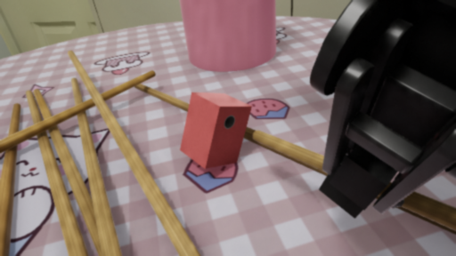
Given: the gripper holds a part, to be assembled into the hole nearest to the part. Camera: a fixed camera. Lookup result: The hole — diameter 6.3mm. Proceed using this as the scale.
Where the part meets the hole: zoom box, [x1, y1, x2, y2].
[200, 90, 320, 210]
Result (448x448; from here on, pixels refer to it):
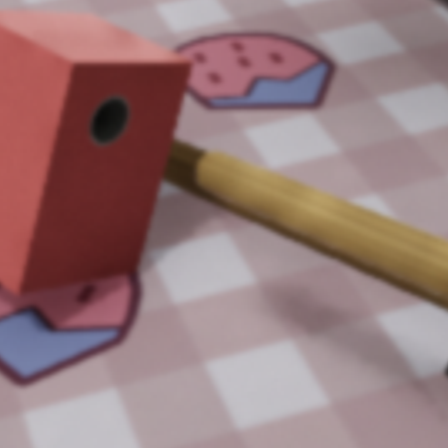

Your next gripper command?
Tilt the part's rear end 4.3° down in the image and 2.7° farther from the camera, pivoting on its leading end. Move the part 0.5 mm down in the image. Then guide it straight in.
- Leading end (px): (205, 167)
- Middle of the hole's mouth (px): (109, 120)
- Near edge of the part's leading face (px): (194, 161)
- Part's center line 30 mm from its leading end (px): (413, 255)
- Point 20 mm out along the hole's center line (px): (219, 180)
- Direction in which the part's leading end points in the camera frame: [-0.67, -0.29, 0.68]
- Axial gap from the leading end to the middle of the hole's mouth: 17.2 mm
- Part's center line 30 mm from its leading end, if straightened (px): (409, 277)
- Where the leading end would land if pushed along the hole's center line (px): (112, 117)
